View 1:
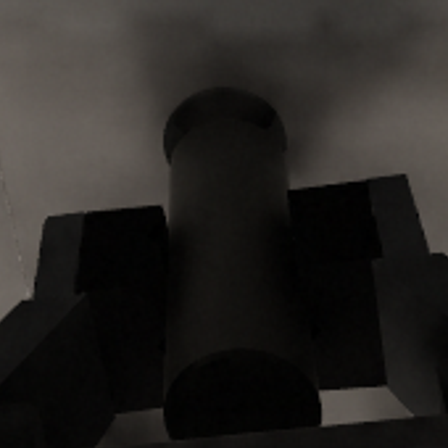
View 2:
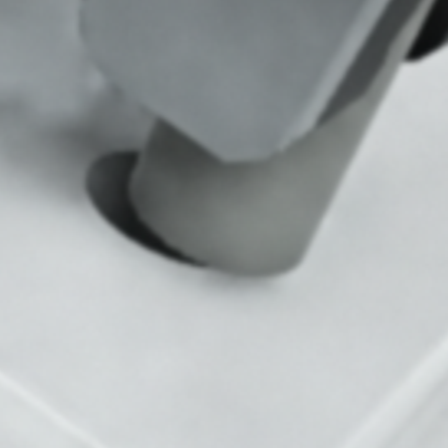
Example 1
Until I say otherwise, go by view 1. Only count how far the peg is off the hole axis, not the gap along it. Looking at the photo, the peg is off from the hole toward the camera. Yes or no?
No
